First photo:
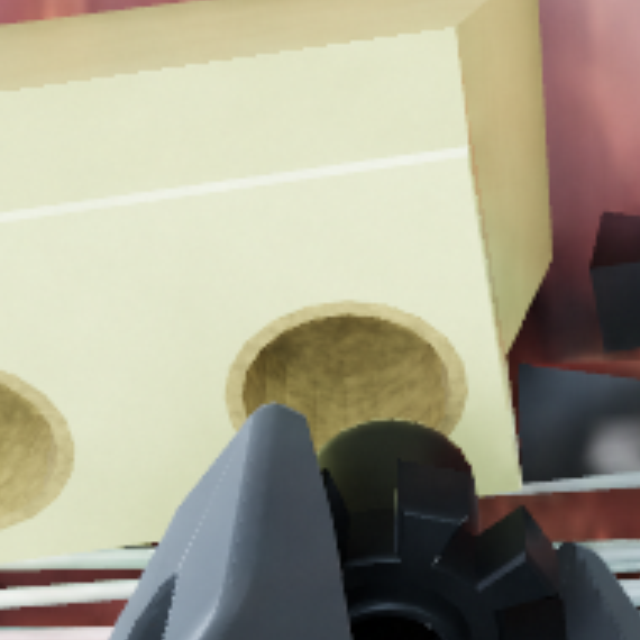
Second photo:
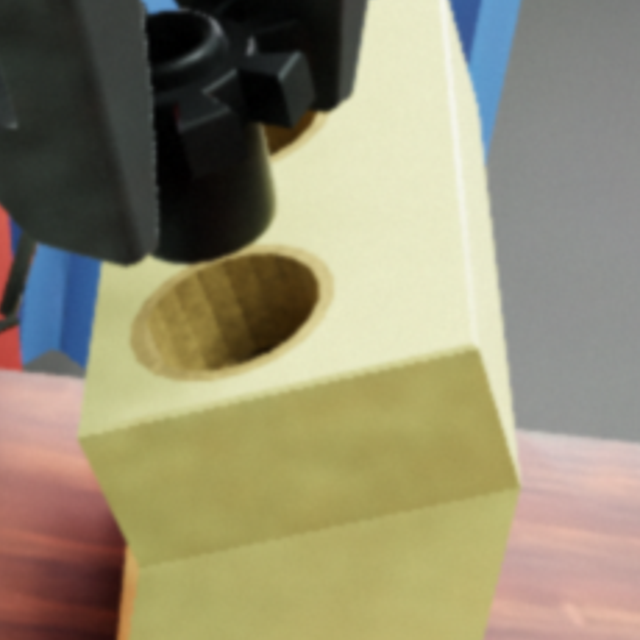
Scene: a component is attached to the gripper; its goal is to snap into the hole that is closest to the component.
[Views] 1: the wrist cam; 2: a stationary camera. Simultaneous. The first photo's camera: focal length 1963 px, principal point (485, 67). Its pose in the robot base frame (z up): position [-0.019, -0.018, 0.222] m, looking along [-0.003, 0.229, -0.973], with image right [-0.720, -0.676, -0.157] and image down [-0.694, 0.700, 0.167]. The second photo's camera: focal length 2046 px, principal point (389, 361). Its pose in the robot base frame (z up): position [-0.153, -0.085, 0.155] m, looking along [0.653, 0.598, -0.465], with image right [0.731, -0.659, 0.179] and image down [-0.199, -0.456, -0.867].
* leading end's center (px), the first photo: (389, 478)
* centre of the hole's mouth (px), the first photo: (346, 394)
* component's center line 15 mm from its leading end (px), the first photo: (388, 614)
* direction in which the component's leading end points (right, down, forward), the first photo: [-0.04, -0.49, 0.87]
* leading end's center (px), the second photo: (208, 226)
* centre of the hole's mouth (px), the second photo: (231, 310)
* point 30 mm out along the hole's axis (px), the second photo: (130, 54)
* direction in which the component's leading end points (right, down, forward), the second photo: [0.18, 0.78, 0.60]
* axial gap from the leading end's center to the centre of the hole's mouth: 1.25 cm
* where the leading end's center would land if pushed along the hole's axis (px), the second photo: (248, 328)
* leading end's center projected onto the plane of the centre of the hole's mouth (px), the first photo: (384, 372)
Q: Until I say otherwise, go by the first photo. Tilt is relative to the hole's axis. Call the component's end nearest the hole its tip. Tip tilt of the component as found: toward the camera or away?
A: As found, the tip is tilted 4° away from the camera.
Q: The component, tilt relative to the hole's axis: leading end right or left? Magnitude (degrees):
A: right, 2°
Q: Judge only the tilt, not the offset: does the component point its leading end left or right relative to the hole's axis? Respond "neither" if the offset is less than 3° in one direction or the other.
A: neither
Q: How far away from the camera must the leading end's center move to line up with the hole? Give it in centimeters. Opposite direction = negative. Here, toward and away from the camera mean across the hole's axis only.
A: 0.23
